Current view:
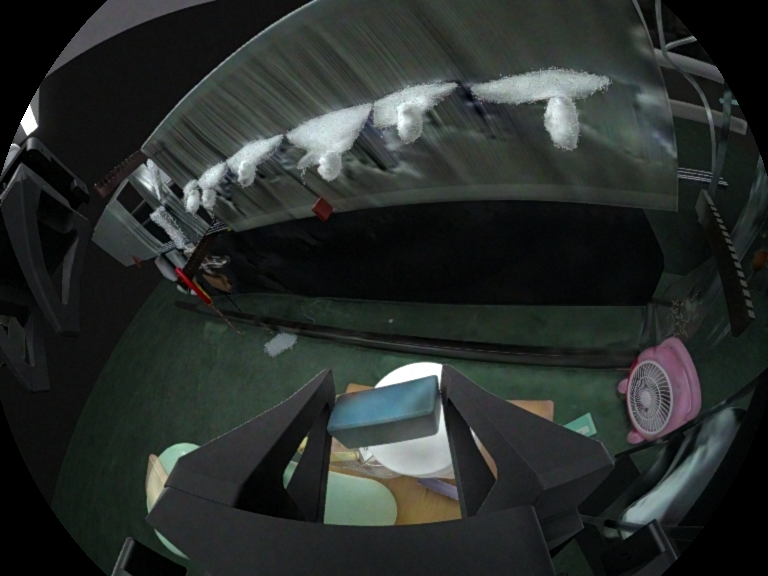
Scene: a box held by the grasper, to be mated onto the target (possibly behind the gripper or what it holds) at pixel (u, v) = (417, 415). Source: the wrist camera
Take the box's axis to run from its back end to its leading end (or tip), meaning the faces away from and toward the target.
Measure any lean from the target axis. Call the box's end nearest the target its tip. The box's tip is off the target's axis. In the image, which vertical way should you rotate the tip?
Up

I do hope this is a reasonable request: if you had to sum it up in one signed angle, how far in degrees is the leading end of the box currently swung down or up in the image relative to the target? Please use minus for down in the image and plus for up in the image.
-7.0°

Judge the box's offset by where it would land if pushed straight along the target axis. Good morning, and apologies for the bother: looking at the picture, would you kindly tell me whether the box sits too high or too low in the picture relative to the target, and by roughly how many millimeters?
Too low, by 14.0 mm

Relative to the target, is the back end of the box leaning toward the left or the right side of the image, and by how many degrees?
Toward the right side, 6.3 degrees

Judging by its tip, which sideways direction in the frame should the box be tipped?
Right

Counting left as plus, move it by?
-3.3 mm

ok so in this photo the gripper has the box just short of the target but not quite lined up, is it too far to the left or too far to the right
too far to the left
